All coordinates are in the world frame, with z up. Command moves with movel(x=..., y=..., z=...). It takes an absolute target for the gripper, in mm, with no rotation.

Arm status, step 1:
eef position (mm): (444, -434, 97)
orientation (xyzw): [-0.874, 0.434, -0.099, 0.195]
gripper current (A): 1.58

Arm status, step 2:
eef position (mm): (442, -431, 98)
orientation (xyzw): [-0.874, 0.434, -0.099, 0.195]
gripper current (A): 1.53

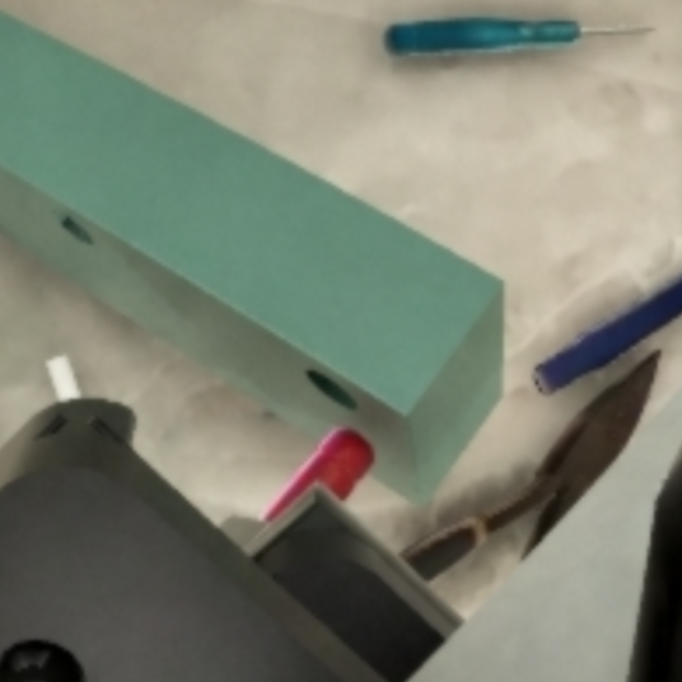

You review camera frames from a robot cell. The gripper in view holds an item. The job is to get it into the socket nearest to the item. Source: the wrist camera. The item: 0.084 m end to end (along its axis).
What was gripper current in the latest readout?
1.53 A
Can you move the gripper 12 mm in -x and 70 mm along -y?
movel(x=430, y=-501, z=98)
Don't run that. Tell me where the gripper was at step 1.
(444, -434, 97)
